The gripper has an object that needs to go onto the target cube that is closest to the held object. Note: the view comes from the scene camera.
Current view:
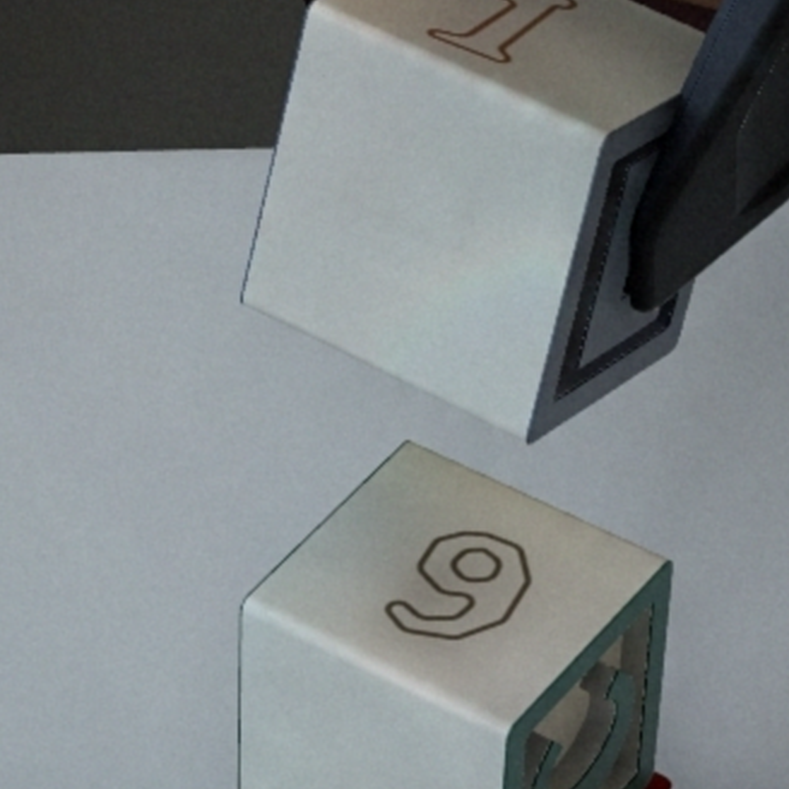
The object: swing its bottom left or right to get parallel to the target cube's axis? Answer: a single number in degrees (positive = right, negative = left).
11

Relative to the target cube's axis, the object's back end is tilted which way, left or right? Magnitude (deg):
Right, 11°

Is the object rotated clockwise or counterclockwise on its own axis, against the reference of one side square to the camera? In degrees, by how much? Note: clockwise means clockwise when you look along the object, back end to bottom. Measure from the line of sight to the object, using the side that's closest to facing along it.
Clockwise, 23°

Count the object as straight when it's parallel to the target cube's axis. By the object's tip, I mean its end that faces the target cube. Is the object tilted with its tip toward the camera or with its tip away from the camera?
It's tilted 13° with its tip toward the camera.

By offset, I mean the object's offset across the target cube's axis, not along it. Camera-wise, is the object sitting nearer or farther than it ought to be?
farther

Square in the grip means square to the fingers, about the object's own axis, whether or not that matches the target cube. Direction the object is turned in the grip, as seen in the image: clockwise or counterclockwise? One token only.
counterclockwise
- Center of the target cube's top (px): (458, 578)
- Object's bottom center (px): (460, 329)
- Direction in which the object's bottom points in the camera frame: [-0.21, 0.85, 0.48]
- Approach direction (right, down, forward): [-0.01, 0.75, 0.66]
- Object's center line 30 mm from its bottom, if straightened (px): (476, 64)
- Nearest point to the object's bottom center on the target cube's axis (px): (473, 336)
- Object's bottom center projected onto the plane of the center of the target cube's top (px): (445, 570)
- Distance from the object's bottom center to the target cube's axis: 1.6 mm
